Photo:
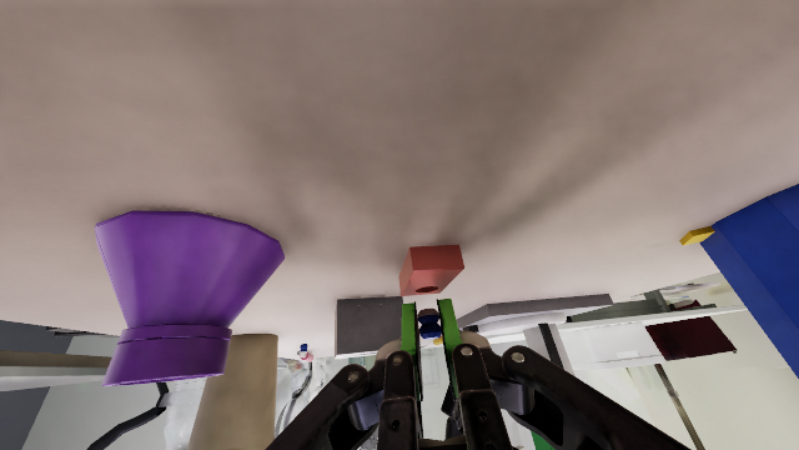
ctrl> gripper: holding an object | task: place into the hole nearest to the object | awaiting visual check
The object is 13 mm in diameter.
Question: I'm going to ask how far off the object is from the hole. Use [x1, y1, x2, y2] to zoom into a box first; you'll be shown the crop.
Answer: [340, 250, 470, 380]
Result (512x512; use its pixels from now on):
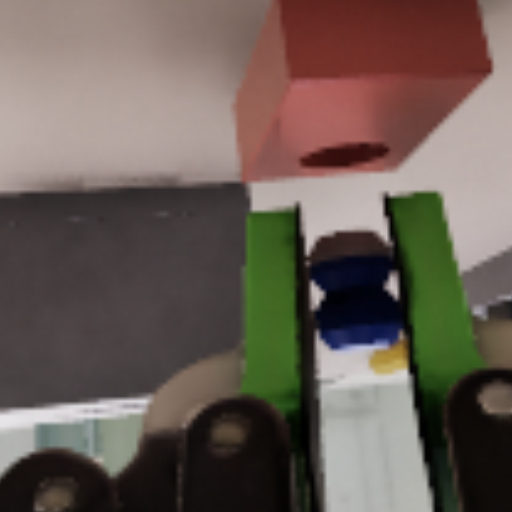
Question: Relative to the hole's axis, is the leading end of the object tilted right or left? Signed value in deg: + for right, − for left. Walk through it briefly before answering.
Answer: Leading end at (346,236)
10 mm back along its center line: (357,304)
If it were straight, that would be at (357,304)
The difference has a component of 0.1 px right
At about 6.67 px/mm, that's 0.1 / 6.67 = 0.0 mm
Its tail end leans asin(0.0 / 10) = 0° that way
So: 0
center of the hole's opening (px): (344,156)
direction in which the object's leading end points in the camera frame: [-0.11, -0.87, 0.48]
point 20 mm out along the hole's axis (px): (365,293)
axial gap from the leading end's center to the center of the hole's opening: 10.7 mm
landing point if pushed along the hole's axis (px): (335,167)
